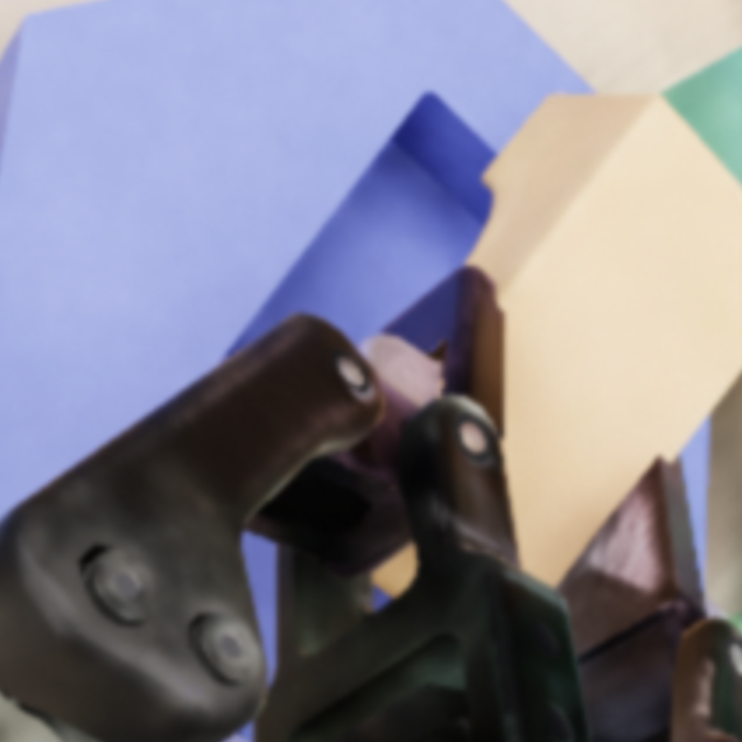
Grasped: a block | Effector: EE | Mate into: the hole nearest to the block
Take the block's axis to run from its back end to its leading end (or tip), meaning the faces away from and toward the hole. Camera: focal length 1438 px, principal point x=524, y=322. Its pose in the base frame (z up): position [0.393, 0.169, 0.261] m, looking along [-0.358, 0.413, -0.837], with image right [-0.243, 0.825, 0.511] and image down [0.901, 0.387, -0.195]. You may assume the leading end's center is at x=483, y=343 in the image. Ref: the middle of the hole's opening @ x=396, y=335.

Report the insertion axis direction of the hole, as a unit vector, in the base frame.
[0.00, 0.00, -1.00]
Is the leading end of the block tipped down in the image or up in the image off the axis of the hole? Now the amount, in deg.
up, 16°
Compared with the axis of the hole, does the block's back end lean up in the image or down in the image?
down
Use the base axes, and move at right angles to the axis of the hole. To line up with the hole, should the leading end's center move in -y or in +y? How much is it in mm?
-y, 9.3 mm
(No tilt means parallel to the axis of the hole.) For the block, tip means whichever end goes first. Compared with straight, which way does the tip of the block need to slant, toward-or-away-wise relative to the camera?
Toward the camera
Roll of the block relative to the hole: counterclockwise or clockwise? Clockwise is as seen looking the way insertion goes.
counterclockwise
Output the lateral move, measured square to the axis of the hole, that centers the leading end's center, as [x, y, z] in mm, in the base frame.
[-0.4, -9.3, 0.0]
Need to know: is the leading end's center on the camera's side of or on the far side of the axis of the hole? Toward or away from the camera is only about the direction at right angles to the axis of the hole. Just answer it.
far side
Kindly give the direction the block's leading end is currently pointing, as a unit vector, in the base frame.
[-0.36, -0.01, -0.93]
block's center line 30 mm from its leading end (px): x=559, y=375
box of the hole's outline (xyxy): [150, 88, 596, 611]
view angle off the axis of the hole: 28°
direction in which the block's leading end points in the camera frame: [-0.40, -0.14, 0.91]
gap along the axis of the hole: 14.5 mm
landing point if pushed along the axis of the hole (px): x=442, y=358
